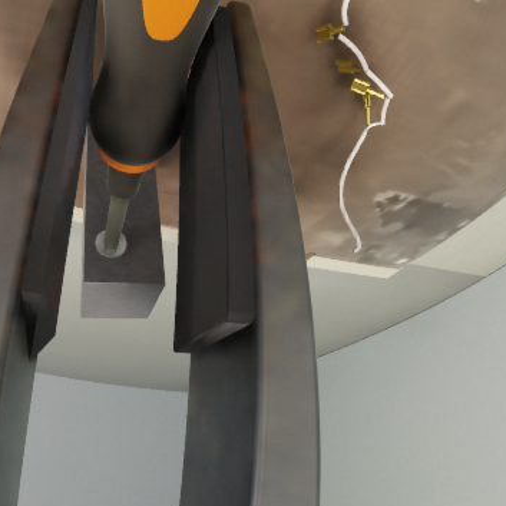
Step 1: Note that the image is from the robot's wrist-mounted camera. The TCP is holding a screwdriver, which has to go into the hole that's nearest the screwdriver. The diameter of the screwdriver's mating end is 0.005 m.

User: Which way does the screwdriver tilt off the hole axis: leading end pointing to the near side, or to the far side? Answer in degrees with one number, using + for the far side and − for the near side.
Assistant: +5
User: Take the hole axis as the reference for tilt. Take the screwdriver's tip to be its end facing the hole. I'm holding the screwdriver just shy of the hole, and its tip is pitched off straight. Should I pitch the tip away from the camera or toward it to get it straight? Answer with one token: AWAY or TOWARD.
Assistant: TOWARD
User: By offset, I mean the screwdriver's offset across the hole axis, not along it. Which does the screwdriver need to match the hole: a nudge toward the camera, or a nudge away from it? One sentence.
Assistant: It needs a nudge away from the camera.
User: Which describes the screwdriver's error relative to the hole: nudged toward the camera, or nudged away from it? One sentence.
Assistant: It's nudged toward the camera.
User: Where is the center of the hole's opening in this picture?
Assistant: (111, 243)
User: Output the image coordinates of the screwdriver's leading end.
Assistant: (109, 251)
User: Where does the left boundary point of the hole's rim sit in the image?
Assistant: (96, 240)
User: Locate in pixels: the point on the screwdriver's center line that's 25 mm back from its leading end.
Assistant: (115, 221)
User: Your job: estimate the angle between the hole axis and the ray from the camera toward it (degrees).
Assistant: 28
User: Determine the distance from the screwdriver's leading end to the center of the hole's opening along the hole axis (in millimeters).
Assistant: 0.2
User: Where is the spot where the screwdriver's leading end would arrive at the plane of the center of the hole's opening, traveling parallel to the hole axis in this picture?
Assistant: (109, 251)
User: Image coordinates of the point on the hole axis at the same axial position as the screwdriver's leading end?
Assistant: (111, 242)
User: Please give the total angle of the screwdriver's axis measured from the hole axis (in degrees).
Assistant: 5
